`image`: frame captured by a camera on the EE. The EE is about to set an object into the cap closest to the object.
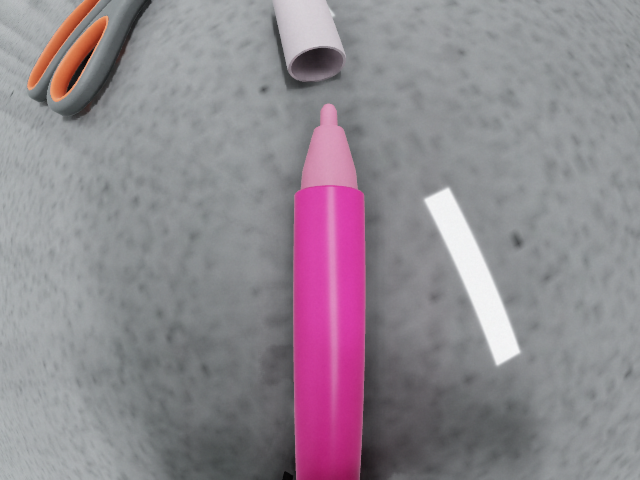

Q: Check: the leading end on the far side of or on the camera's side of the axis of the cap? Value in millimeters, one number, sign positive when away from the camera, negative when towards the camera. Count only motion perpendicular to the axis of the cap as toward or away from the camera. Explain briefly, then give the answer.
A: Leading end at (328, 106), cap at (317, 65)
Gap along the axis ≈ 15.1 mm
Pushed straight in, it lands at (316, 61)
Its miss has a component of 4.2 px towards the camera
Scale that way ≈ 2.23 px/mm
Offset = 4.2 / 2.23 = 1.9 mm
Answer: -1.9
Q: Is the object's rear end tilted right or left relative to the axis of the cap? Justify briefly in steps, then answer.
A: Leading end at (328, 106)
50 mm back along its center line: (329, 318)
If it were straight, that would be at (377, 313)
The difference has a component of 48.2 px left
At about 4.62 px/mm, that's 48.2 / 4.62 = 10.4 mm
Its rear end leans asin(10.4 / 50) = 12° that way, so its leading end points right
Answer: left
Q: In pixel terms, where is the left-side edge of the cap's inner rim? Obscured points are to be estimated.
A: (291, 72)
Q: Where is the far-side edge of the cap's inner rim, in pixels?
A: (321, 79)
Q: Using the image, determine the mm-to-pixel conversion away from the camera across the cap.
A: 2.2
